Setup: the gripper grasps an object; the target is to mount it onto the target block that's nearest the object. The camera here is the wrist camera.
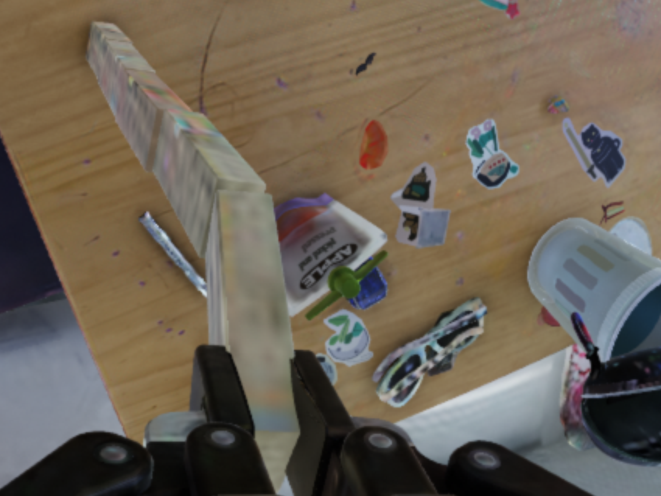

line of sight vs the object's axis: 41.0°
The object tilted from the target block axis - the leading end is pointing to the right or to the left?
right
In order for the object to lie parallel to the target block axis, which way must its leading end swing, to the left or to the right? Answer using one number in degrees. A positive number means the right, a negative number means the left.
-11.1
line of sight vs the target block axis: 28.5°
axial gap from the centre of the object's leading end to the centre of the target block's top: 7 mm
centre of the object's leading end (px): [237, 226]
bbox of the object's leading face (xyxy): [204, 188, 271, 261]
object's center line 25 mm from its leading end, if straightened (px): [265, 266]
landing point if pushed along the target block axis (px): [229, 216]
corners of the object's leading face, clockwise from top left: [215, 188], [271, 192], [256, 261], [204, 257]
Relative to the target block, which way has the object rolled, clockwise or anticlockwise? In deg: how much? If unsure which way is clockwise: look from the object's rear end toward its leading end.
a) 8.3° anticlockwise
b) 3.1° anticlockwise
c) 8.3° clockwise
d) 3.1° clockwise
a
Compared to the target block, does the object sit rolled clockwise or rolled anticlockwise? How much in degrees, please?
8.3° anticlockwise
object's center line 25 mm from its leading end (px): [243, 291]
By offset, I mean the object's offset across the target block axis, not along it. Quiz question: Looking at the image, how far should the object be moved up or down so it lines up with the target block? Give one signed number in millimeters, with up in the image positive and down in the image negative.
-2 mm
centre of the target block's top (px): [232, 221]
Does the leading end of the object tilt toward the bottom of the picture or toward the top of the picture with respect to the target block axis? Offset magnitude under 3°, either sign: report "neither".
up
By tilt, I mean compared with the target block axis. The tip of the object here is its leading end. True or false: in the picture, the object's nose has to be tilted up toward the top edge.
False
